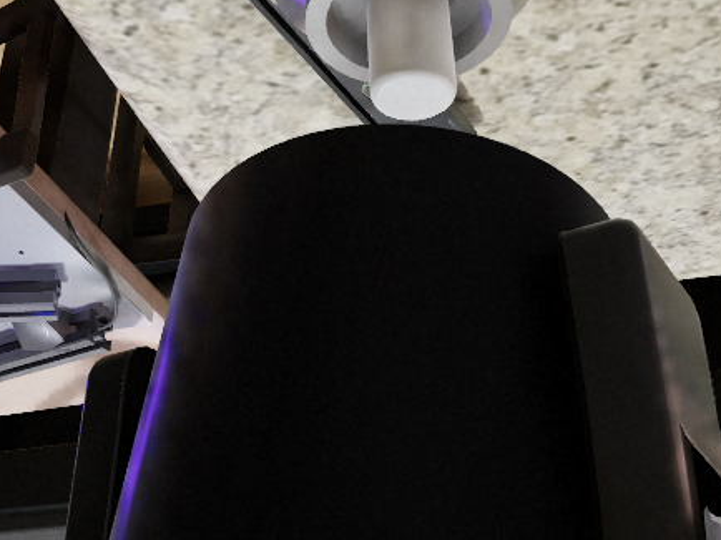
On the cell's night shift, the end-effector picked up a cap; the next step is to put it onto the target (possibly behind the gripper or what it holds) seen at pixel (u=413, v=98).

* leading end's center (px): (401, 280)
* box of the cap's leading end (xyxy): [186, 122, 627, 399]
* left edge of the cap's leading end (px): (189, 275)
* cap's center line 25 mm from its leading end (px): (389, 476)
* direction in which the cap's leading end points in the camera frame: [0.10, -0.70, 0.71]
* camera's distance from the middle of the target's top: 14.6 cm
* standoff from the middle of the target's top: 30.2 mm
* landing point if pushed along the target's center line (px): (391, 78)
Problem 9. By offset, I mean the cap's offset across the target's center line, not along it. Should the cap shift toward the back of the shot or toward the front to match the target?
Toward the back
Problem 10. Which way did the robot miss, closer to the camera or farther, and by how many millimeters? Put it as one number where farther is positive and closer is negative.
-4.7 mm
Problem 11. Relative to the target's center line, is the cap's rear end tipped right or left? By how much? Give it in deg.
left, 5.1°
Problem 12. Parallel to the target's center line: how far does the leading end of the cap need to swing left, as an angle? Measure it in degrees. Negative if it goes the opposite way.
+5.1
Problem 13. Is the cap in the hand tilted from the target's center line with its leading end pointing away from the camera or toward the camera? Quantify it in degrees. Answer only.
away, 10.4°
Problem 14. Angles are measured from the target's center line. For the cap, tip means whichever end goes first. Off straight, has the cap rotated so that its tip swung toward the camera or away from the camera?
Away from the camera
